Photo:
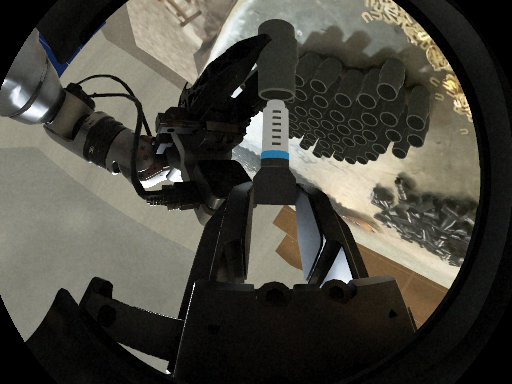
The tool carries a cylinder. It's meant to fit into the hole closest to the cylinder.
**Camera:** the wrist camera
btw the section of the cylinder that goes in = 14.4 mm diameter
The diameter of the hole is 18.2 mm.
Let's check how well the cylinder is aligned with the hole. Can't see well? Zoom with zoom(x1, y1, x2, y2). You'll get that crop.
zoom(210, 60, 350, 200)
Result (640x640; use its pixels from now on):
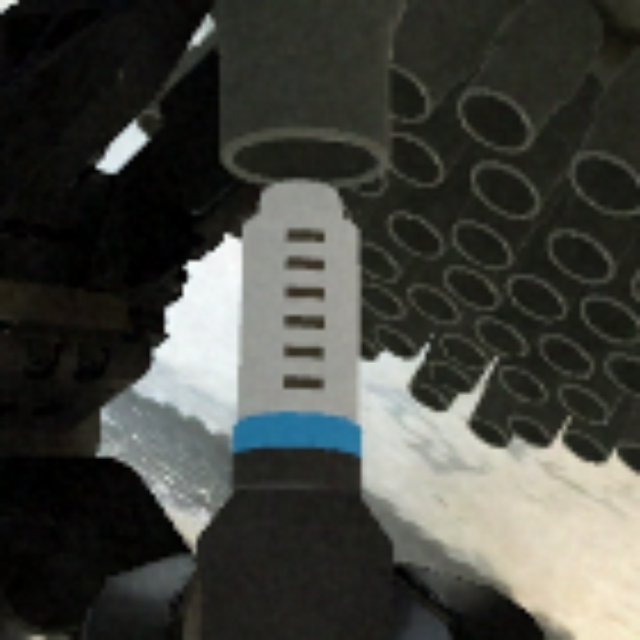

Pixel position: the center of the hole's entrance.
(305, 164)

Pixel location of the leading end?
(300, 197)

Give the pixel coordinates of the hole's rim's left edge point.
(230, 163)

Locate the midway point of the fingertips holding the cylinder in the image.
(293, 575)

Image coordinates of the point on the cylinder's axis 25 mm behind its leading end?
(298, 384)

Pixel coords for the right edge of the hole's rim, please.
(380, 166)

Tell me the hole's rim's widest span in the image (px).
149

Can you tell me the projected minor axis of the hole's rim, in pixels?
50

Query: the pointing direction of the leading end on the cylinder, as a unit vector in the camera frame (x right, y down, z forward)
[0.03, -1.00, -0.01]

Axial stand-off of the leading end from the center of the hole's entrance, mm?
3.4 mm

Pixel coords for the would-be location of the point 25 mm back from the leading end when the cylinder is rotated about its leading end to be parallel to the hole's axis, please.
(298, 389)

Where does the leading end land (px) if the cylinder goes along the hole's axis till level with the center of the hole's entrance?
(300, 173)

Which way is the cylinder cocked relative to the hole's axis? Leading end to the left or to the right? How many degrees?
0°

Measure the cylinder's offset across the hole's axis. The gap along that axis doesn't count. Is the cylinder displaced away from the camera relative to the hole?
Yes

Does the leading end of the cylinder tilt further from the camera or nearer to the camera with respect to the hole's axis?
Further

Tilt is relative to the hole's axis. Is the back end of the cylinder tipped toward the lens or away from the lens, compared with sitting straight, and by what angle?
Toward the lens, 8°

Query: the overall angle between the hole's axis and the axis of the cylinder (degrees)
8
